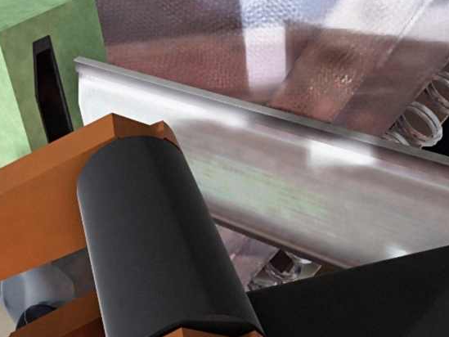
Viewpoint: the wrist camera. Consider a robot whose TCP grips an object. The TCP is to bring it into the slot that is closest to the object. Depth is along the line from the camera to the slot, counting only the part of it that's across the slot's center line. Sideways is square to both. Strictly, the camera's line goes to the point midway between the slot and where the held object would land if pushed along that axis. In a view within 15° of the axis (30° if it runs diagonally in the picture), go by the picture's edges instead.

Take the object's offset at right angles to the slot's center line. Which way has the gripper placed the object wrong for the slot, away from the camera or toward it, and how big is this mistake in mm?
Toward the camera, 3.0 mm.
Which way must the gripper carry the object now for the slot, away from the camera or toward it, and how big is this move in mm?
Away from the camera, 3.0 mm.
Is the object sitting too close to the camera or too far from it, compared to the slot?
Too close
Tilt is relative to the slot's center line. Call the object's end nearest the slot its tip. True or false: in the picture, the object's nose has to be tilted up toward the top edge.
True
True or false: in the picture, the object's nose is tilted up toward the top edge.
False
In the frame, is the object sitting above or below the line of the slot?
Above
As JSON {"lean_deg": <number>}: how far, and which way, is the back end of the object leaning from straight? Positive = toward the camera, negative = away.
{"lean_deg": -5.6}
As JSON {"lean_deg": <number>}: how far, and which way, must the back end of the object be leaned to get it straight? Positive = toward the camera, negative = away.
{"lean_deg": 5.6}
